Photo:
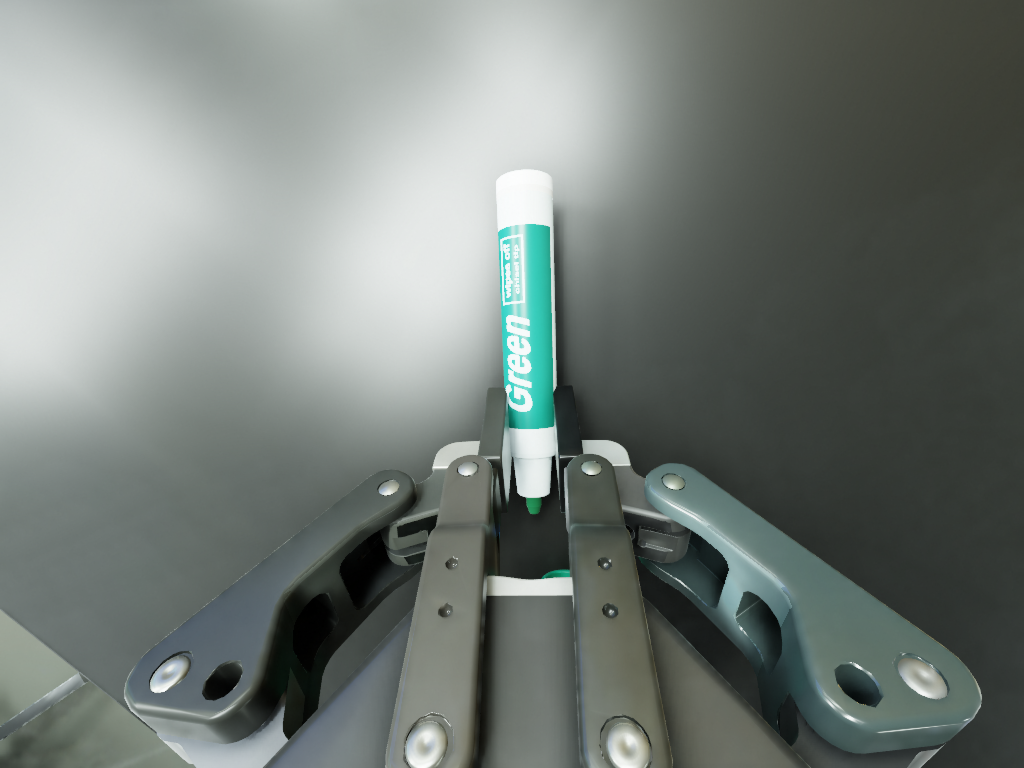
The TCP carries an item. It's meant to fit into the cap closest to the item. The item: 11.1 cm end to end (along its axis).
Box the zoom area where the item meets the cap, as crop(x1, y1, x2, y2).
crop(430, 350, 730, 650)
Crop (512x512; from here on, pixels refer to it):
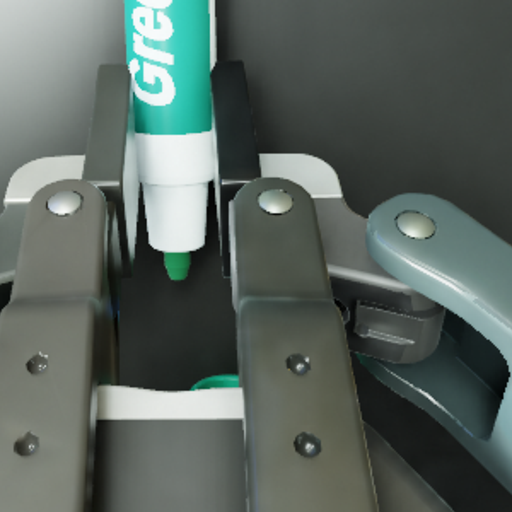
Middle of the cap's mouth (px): (228, 392)
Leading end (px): (178, 278)
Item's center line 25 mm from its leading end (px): (174, 155)
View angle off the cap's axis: 63.2 deg
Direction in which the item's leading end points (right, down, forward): [0.03, 1.00, 0.06]
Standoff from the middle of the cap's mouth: 24.9 mm
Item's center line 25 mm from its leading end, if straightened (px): (172, 155)
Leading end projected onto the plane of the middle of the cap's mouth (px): (183, 399)
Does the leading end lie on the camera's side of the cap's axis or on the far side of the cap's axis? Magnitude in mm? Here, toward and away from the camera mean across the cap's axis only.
2.5 mm to the camera's side
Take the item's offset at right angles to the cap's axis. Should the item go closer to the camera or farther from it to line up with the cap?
Farther
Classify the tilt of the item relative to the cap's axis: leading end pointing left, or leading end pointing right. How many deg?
0.9 deg left
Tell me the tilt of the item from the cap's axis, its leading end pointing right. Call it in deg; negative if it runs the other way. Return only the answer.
-0.9
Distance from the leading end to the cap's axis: 9.4 mm
